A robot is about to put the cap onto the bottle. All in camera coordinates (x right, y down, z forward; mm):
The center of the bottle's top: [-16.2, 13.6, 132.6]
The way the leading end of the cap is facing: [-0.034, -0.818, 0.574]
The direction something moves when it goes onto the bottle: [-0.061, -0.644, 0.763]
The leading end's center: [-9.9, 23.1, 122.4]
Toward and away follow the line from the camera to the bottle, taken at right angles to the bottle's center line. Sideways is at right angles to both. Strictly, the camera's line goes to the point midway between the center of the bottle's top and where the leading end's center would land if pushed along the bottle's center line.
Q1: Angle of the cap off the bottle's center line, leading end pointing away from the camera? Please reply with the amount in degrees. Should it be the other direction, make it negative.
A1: -15
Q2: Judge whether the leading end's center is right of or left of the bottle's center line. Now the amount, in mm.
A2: right, 5.5 mm
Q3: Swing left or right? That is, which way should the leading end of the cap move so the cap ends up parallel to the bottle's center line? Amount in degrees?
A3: 0 degrees
